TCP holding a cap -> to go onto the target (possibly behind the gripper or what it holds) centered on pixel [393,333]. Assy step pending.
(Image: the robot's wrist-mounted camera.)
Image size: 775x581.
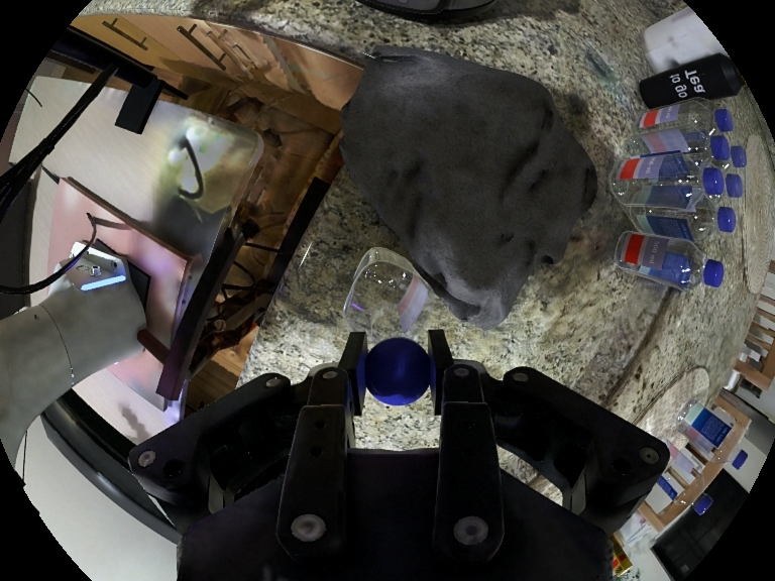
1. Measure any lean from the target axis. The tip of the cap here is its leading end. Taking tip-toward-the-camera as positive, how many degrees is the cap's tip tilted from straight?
-23 degrees

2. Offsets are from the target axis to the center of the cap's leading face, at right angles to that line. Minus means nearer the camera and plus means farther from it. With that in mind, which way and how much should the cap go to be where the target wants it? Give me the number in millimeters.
-6 mm

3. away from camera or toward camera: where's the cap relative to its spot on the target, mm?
away from camera, 6 mm
